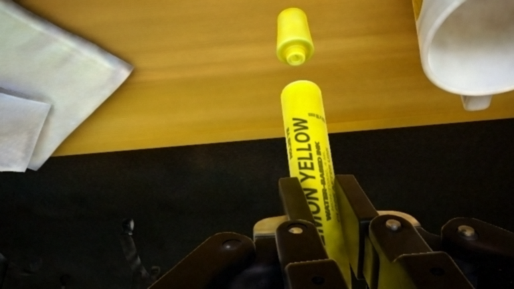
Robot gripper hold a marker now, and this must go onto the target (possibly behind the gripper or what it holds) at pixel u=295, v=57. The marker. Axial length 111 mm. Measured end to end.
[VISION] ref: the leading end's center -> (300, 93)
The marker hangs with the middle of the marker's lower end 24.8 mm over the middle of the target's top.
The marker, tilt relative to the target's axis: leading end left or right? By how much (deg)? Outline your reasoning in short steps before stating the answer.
Leading end at (300, 93)
50 mm back along its center line: (314, 188)
If it were straight, that would be at (310, 188)
The difference has a component of 3.9 px right
At about 2.56 px/mm, that's 3.9 / 2.56 = 1.5 mm
Its rear end leans asin(1.5 / 50) = 2° that way, so its leading end points left
=> 2° left

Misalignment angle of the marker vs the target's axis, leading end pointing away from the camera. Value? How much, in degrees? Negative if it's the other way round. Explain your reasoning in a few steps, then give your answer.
Leading end at (300, 93)
50 mm back along its center line: (314, 188)
If it were straight, that would be at (310, 188)
The difference has a component of 0.5 px toward the camera
At about 1.25 px/mm, that's 0.5 / 1.25 = 0.4 mm
Its rear end leans asin(0.4 / 50) = 0° that way
=> 0

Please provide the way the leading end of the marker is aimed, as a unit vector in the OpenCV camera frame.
[-0.05, -0.81, 0.58]

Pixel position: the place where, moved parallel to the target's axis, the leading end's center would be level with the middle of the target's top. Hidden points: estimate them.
(296, 54)
